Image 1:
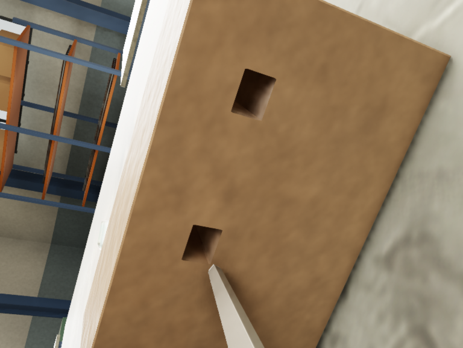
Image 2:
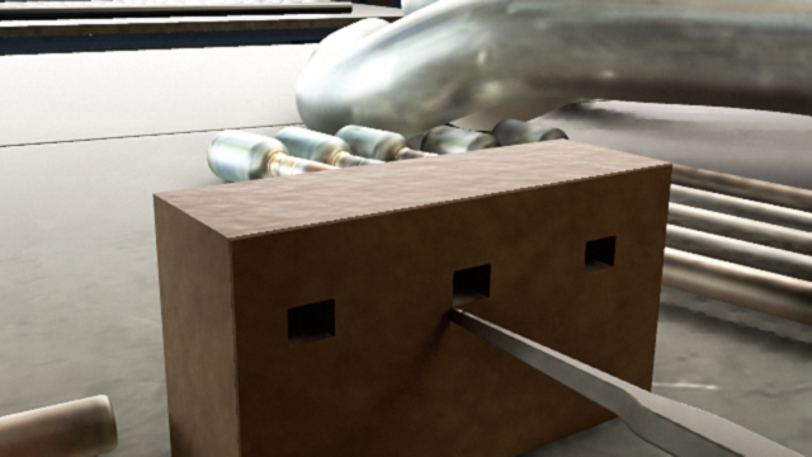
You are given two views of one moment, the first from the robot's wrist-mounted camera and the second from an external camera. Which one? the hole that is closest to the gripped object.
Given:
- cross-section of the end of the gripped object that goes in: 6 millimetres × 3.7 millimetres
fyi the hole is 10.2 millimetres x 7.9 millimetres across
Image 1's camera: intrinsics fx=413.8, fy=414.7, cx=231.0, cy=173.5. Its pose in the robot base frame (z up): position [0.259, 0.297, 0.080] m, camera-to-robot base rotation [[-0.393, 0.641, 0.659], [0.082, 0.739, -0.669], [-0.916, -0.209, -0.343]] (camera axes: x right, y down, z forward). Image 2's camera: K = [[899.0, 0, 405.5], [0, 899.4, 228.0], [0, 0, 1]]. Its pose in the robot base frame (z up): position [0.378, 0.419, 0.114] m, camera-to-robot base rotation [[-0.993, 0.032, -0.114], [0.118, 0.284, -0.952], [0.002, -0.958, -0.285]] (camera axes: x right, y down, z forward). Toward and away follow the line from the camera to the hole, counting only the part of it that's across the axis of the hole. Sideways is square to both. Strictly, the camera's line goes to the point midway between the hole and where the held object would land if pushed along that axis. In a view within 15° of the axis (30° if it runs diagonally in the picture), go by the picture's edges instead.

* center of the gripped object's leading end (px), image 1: [214, 268]
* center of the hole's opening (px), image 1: [202, 245]
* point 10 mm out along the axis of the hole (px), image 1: [210, 267]
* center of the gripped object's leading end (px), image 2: [451, 313]
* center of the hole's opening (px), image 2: [471, 284]
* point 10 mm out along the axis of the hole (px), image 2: [502, 298]
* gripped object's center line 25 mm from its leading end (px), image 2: [532, 353]
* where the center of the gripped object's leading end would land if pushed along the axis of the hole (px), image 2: [449, 312]
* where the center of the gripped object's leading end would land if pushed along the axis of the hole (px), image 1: [213, 267]
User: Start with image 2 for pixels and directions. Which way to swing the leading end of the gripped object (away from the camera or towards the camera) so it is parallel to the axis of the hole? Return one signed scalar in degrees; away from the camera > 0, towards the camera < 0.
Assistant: 0.5
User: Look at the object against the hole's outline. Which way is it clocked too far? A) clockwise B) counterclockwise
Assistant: A
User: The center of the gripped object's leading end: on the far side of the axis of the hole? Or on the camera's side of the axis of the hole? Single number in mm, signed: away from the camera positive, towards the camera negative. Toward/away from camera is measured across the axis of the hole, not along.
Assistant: -2.4
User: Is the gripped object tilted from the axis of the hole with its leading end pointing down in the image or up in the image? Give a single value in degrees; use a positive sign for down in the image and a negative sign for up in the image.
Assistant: 0.4
